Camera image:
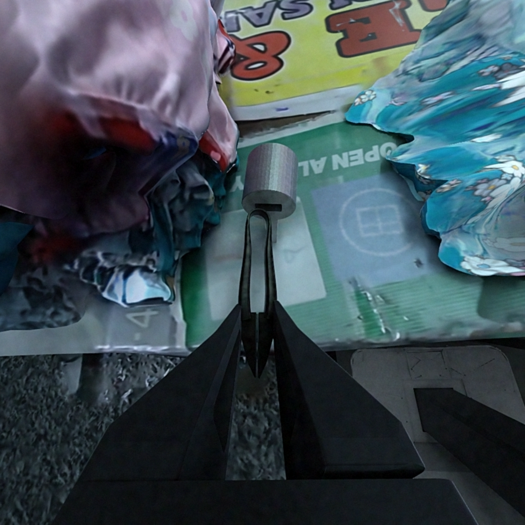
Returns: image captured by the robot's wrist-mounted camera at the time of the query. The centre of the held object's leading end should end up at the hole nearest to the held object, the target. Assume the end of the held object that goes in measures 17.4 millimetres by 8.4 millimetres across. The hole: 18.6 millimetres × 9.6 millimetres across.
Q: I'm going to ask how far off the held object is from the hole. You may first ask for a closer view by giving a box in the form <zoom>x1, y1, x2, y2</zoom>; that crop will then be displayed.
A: <zoom>190, 180, 300, 290</zoom>
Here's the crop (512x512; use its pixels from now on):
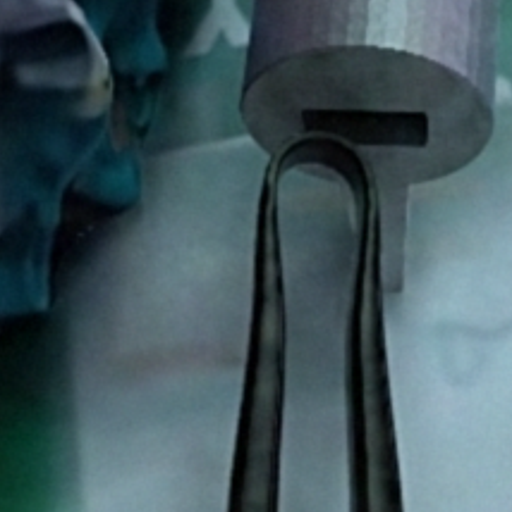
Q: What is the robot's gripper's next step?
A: Tilt the held object's tail end 5.4° left, pivoting on its leading end. Twist it 16.6° counterclockwise, as seen from its tail end. Shift the held object 0.0069 m right and 0.0022 m towards the camera. Then push it straight in.
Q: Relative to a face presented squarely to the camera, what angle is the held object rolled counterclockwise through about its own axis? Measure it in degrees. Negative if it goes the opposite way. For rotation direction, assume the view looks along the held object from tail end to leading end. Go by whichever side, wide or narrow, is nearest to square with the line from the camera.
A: -9.2
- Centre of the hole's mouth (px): (365, 128)
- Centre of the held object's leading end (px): (317, 142)
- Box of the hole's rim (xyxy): [299, 108, 428, 147]
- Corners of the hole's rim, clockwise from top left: (299, 108), (428, 112), (427, 147), (308, 143)
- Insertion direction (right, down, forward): [0.09, -0.97, 0.23]
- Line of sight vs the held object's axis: 60.5°
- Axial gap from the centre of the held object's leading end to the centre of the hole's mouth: 0.0019 m
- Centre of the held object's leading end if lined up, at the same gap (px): (364, 140)
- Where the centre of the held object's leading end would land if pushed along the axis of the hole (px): (319, 131)
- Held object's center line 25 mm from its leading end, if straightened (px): (300, 298)
